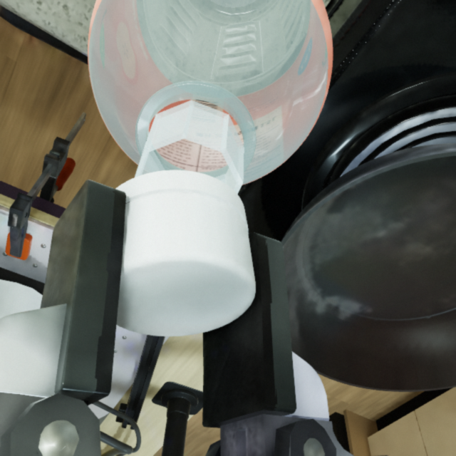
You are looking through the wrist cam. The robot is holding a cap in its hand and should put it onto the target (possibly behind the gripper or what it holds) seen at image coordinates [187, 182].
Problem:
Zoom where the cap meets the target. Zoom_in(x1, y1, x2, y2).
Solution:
zoom_in(50, 90, 290, 330)
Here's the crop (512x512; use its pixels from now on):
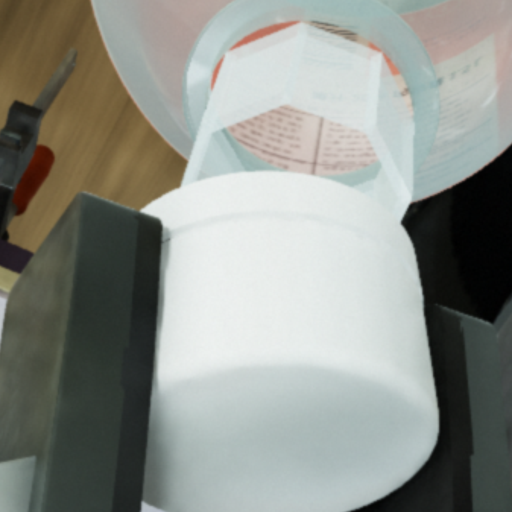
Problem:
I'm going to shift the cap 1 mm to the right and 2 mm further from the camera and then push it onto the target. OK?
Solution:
No. That move goes the wrong way. Swing the cap's tail end 10° to the left and 10° nearer to the camera, pivoting on its leading end. Move the cap 1 mm to the right and 2 mm nearer to the camera. Then push it straight on.
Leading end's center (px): (264, 279)
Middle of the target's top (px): (294, 197)
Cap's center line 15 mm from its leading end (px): (268, 403)
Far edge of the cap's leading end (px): (243, 368)
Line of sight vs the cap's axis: 50°
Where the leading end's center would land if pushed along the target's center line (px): (278, 209)
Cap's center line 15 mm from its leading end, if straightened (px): (243, 382)
